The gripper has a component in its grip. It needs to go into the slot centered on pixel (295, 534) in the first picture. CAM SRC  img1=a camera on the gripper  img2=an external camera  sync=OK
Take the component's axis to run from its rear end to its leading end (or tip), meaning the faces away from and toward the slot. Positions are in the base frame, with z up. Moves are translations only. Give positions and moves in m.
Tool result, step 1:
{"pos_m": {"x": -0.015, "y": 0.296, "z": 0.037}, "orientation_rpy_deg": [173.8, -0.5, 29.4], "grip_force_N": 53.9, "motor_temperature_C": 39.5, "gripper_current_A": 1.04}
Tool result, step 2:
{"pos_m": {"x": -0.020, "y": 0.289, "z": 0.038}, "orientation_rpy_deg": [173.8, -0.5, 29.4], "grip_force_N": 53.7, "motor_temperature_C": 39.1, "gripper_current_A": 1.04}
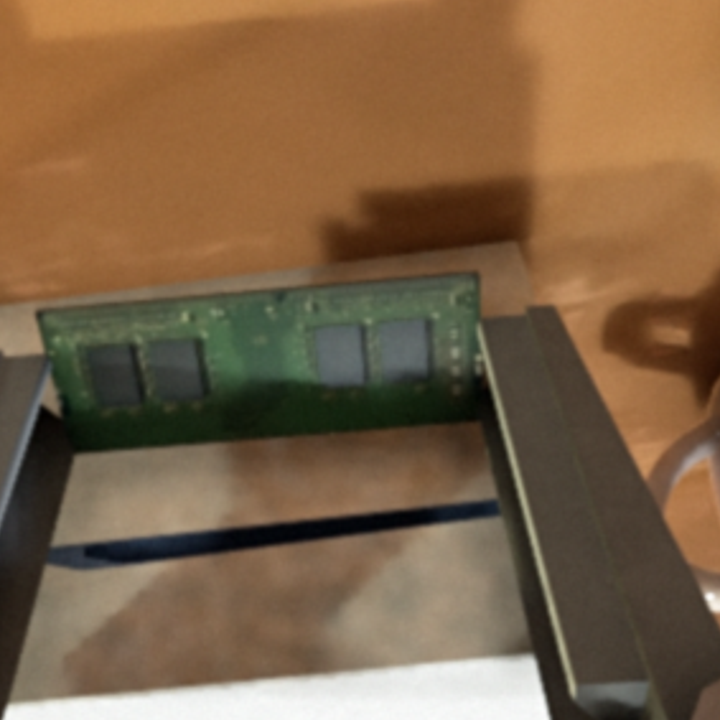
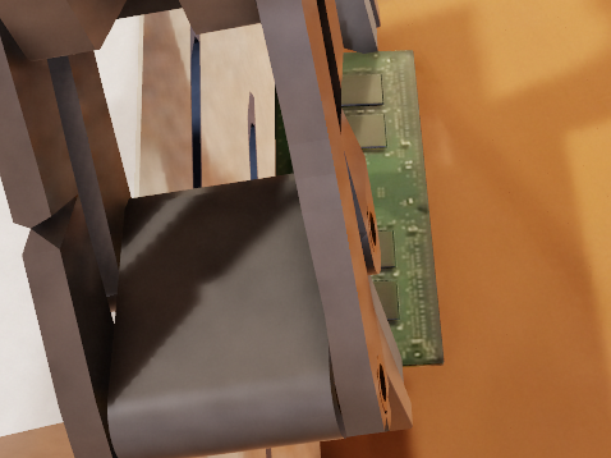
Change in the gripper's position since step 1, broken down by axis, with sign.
{"x": -0.005, "y": -0.007, "z": 0.001}
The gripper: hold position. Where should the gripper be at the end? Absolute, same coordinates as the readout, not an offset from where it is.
{"x": -0.020, "y": 0.289, "z": 0.038}
